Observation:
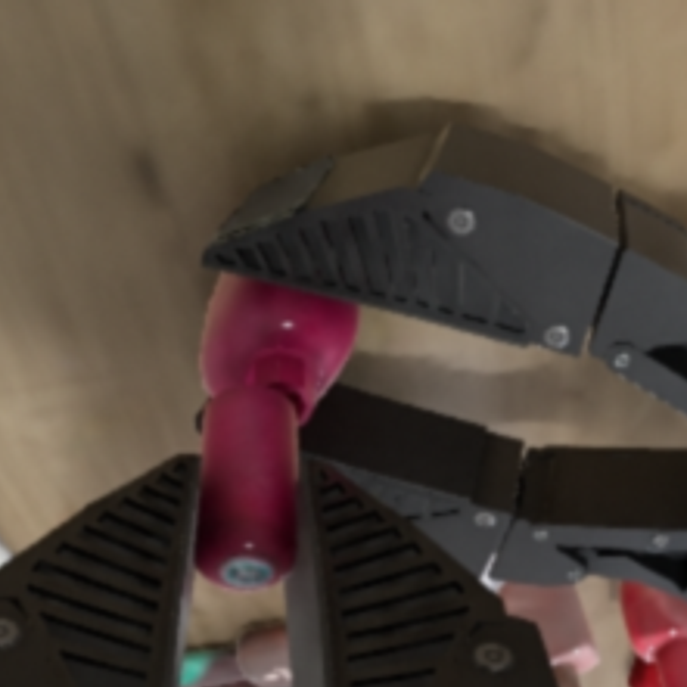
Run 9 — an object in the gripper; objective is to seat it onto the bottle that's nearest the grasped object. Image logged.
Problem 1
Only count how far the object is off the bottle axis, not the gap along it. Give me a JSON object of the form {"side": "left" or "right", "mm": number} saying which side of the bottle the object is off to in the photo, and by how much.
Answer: {"side": "left", "mm": 6}
